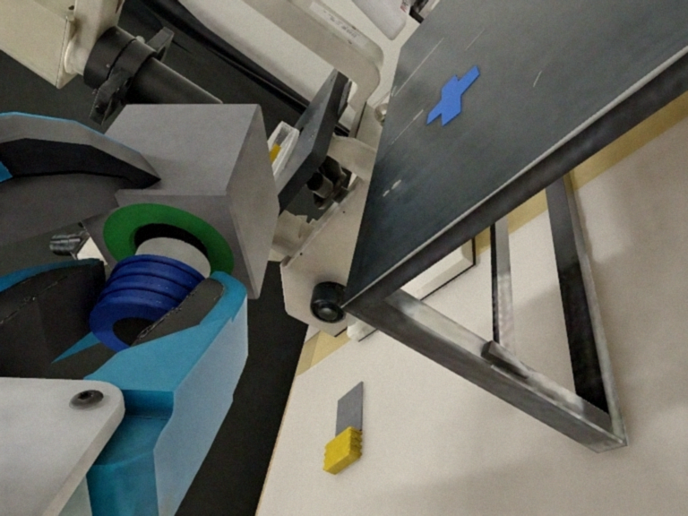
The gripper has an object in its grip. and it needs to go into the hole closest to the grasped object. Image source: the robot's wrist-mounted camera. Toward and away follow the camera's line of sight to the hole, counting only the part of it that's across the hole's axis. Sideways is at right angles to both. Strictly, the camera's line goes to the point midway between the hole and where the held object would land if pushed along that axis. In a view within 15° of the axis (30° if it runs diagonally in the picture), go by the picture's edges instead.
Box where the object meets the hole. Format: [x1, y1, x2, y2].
[110, 190, 260, 340]
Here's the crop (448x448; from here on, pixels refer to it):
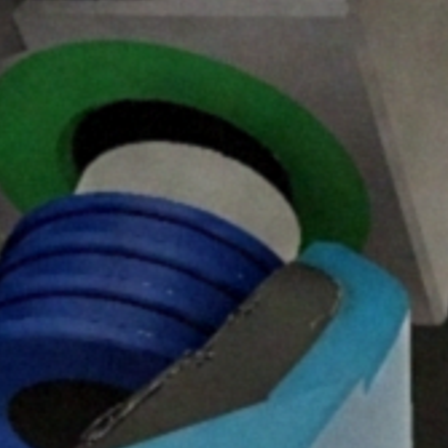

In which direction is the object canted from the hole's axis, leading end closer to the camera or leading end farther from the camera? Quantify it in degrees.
farther, 1.0°

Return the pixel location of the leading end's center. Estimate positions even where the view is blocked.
(193, 213)

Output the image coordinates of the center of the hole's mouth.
(178, 183)

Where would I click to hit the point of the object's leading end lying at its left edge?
(83, 174)

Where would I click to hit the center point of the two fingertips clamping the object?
(155, 330)

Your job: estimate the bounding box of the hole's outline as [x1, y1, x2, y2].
[60, 101, 293, 256]

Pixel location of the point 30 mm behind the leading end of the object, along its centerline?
(126, 377)

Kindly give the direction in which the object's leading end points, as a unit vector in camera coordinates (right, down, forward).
[0.04, -0.73, 0.68]

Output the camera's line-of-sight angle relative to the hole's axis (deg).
51.7°

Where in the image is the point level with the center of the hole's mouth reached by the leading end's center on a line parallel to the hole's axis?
(204, 185)

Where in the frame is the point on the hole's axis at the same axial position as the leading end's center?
(166, 211)

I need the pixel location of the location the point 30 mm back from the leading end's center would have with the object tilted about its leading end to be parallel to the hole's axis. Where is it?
(126, 379)
